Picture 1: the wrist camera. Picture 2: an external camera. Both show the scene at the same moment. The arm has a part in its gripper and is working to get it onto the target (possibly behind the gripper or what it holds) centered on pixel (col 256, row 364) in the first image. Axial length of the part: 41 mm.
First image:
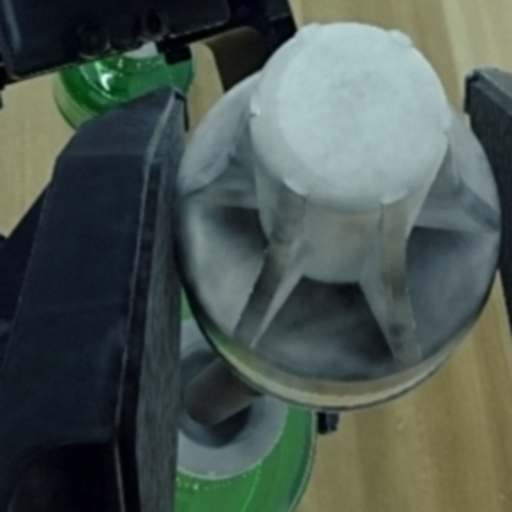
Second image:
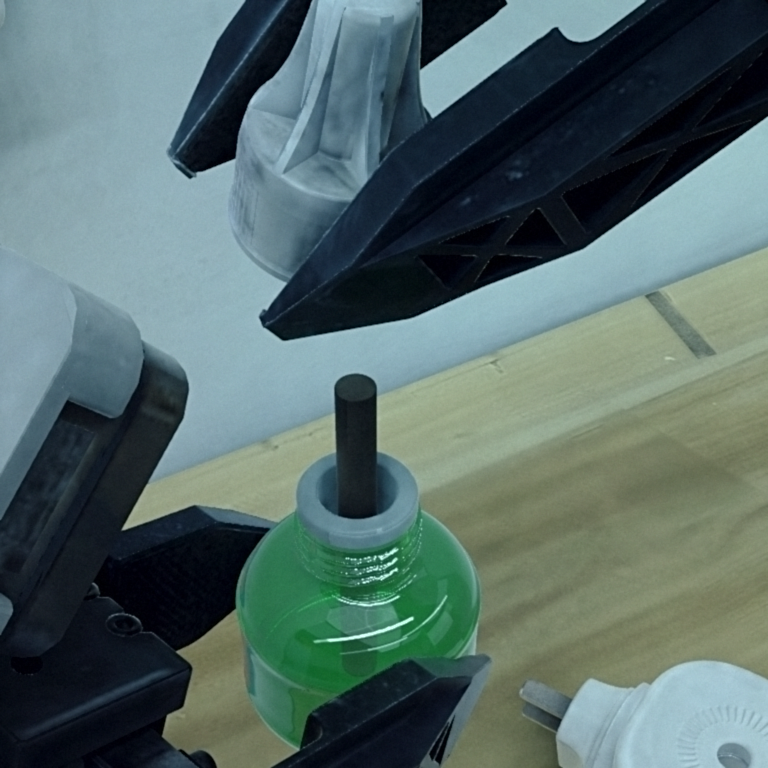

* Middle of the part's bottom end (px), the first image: (328, 250)
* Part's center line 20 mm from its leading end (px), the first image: (336, 196)
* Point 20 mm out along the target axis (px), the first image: (303, 331)
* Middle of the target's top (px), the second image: (355, 386)
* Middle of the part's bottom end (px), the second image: (326, 218)
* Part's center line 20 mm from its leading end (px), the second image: (347, 113)
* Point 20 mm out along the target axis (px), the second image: (352, 285)
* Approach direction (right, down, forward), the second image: [0.01, 0.76, 0.65]
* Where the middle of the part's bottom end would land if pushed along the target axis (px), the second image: (333, 400)
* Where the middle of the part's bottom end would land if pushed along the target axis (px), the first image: (243, 324)

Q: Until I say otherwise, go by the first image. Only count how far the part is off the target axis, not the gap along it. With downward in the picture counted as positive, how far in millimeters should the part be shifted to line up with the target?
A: +4.6 mm

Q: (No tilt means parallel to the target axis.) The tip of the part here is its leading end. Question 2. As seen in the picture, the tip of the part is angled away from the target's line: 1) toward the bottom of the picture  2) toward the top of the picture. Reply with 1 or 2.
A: 2

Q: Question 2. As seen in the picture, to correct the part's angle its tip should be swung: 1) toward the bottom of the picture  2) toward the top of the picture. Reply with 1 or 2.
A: 1

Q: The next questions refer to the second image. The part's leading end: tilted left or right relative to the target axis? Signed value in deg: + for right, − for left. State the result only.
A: -9.5
